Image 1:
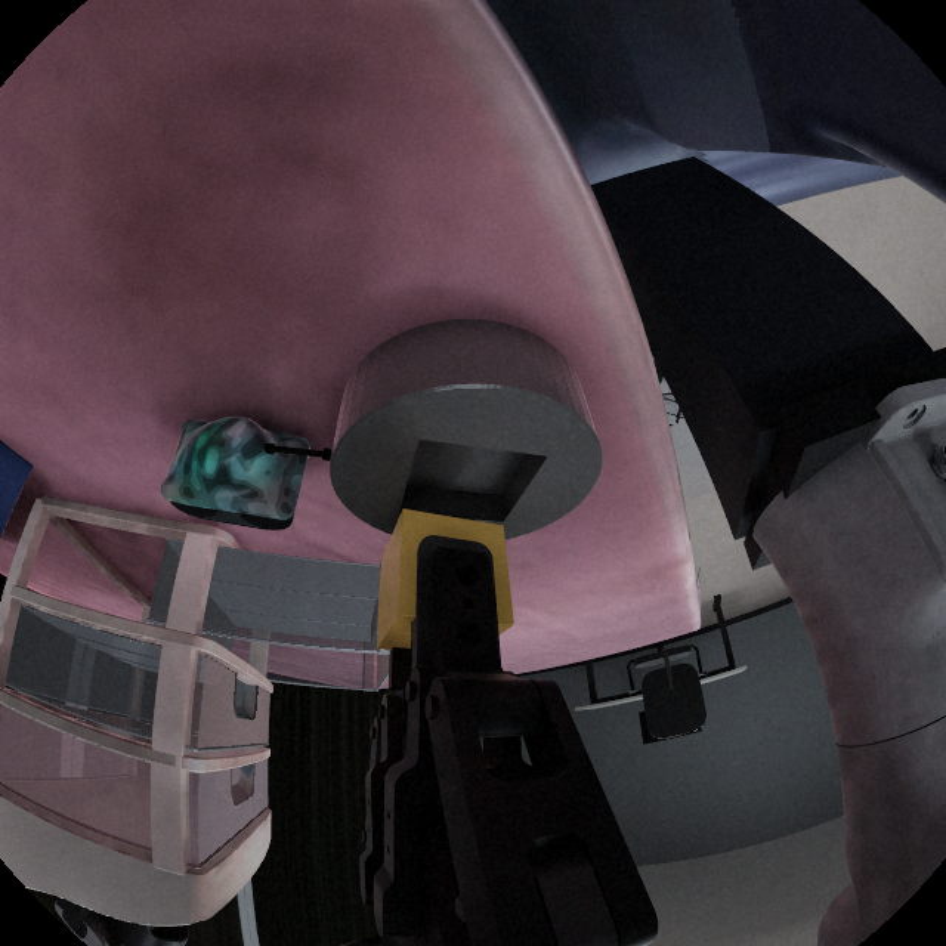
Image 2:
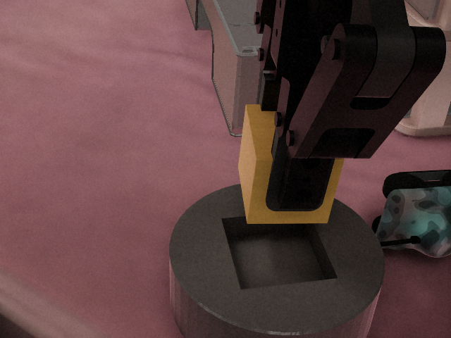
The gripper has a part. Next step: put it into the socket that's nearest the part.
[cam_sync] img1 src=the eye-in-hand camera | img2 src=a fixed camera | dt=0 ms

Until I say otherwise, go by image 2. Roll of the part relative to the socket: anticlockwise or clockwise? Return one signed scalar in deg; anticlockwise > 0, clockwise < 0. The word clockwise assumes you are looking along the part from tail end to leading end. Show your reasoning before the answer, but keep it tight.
Across its leading end, its midline runs from (242, 194) to (318, 194)
Matched to the socket, that would run from (242, 196) to (318, 191)
So it's rolled about 6° clockwise
=> -6
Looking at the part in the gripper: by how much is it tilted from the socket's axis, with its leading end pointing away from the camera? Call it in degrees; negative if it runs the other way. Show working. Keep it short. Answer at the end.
Leading end at (280, 194)
10 mm back along its center line: (284, 176)
If it were straight, that would be at (283, 175)
The difference has a component of 0.8 px nearer to the camera
At about 1.5 px/mm, that's 0.8 / 1.5 = 0.5 mm
Its tail end leans asin(0.5 / 10) = 3° that way, so its leading end points further from the camera
=> 3
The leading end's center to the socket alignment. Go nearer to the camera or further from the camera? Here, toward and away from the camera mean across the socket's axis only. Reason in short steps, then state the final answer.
Image 2: leading end at (280, 194), socket at (276, 246)
Image 1: leading end at (438, 544), socket at (467, 487)
Let g be the gap along the axis, d the offset away from image 2's camera, and s the offset to the right in image 2
s ≈ -1.0 mm
In image 2 it looks 21.8 mm out along the axis: 0.72 g + 0.69 d = 21.8
In image 1 it looks -11.0 mm across the axis (right is positive): -0.6 d - 0.8 s = -11.0
Solving: g = 11.4 mm, d = 19.7 mm
=> nearer
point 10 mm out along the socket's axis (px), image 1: (469, 514)
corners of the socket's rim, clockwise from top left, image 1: (418, 439), (547, 456), (503, 521), (399, 512)
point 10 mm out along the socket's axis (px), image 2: (279, 228)
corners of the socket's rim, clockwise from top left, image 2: (221, 218), (307, 210), (337, 278), (240, 289)
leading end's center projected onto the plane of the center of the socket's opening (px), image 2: (278, 214)
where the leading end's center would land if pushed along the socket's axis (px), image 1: (437, 515)
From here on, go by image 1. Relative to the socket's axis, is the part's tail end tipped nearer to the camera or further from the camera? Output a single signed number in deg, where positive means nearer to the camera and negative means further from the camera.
4
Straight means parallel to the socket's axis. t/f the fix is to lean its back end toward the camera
false
